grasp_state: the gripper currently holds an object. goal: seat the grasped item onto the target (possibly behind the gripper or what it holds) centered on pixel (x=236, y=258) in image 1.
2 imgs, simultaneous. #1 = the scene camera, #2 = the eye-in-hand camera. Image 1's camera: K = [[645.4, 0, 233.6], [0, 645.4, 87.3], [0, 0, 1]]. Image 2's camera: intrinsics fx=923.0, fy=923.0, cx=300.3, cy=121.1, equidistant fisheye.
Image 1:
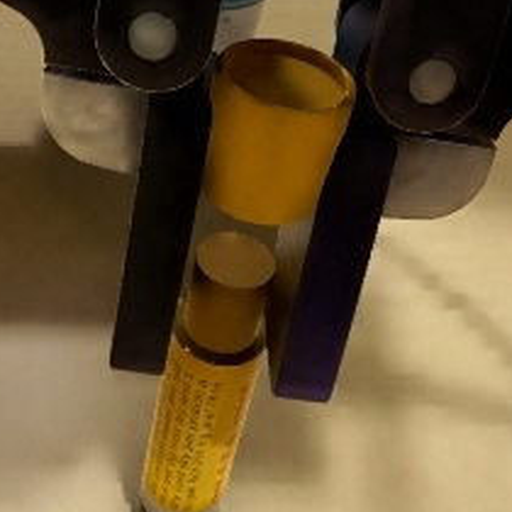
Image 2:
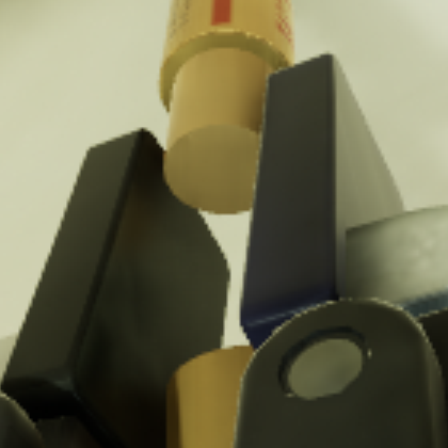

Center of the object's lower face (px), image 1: x=258, y=180
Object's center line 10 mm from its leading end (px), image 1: x=276, y=112
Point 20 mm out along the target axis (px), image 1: x=263, y=142
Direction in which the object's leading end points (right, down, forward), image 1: [-0.18, 0.83, 0.52]
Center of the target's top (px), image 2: x=223, y=171
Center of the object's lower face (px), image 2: x=254, y=388
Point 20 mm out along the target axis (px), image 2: x=217, y=335
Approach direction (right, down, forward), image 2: [-0.04, -0.62, 0.78]
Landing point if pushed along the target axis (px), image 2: x=254, y=230
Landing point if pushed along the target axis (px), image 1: x=229, y=301
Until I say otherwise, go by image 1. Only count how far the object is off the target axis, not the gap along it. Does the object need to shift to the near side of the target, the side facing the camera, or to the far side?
far
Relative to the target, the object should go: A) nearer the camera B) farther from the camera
B
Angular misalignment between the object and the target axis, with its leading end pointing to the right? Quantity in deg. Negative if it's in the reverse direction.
-1
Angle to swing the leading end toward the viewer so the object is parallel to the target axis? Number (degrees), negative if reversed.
5
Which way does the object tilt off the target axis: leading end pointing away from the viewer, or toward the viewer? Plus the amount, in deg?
5° away
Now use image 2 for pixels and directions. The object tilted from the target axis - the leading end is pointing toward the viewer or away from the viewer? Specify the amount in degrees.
5° toward
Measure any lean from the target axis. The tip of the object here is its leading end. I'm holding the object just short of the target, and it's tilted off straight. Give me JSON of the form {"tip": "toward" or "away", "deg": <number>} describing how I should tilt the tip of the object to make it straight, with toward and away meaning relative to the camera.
{"tip": "away", "deg": 5}
